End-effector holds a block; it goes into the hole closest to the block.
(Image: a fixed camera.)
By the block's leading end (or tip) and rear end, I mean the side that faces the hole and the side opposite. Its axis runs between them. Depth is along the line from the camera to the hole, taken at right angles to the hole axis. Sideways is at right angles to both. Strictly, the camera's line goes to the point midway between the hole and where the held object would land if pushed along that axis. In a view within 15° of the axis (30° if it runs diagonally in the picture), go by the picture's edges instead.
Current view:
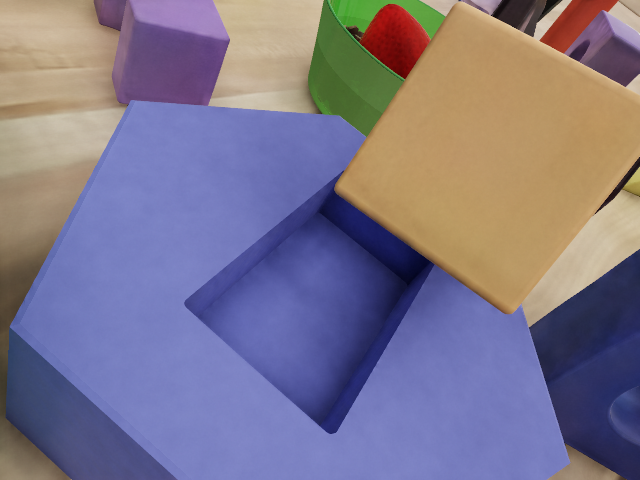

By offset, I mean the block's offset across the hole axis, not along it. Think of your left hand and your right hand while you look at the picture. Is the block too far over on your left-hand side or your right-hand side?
It's too far over on the right-hand side.
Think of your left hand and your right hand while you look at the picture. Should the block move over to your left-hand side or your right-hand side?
It should move over to the left-hand side.
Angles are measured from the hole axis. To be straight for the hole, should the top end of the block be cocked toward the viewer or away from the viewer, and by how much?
Toward the viewer, 28°
